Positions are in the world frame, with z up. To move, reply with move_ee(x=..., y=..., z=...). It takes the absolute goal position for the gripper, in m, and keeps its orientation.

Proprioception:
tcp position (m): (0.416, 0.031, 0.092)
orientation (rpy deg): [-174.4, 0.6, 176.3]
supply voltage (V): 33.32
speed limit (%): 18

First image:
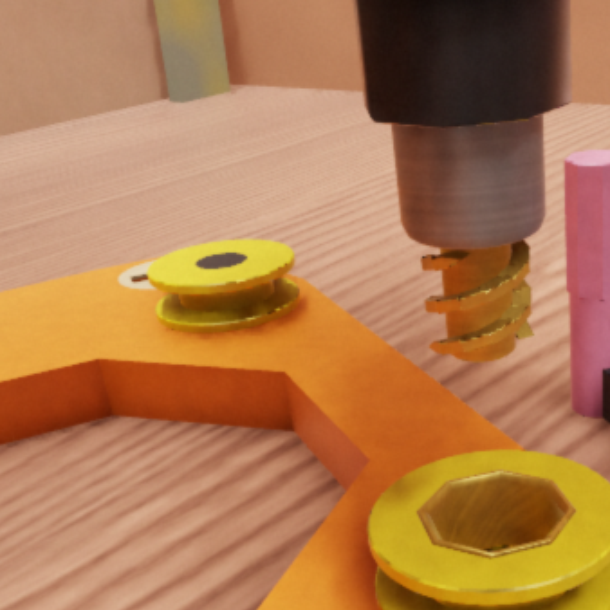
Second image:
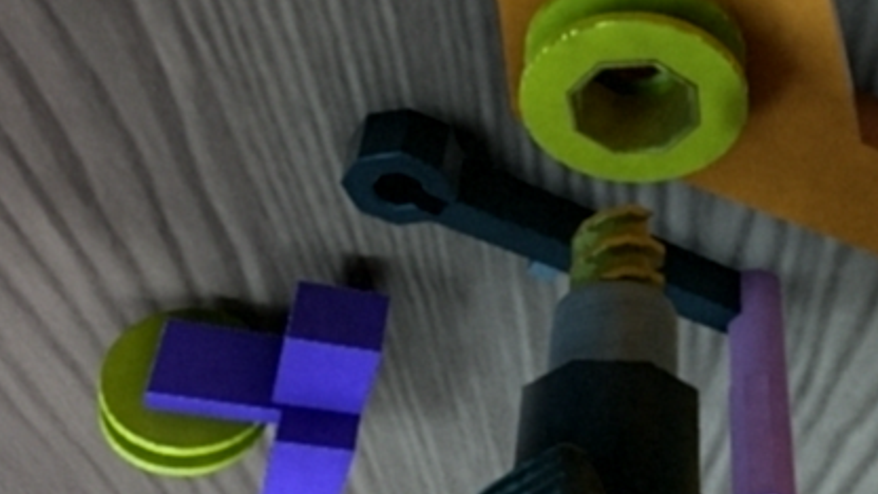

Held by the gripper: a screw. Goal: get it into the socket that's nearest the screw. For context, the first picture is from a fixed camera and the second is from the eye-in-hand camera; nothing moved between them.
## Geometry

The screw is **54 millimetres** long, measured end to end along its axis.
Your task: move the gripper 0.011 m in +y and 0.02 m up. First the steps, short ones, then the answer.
Now at (0.416, 0.031, 0.092)
Move by (0.000, 0.011, 0.020)
x: 0.416 + 0.000 = 0.416
y: 0.031 + 0.011 = 0.042
z: 0.092 + 0.020 = 0.112
So: move_ee(x=0.416, y=0.042, z=0.112)
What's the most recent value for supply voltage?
33.32 V
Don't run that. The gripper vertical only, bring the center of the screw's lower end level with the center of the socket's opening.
move_ee(x=0.416, y=0.031, z=0.068)
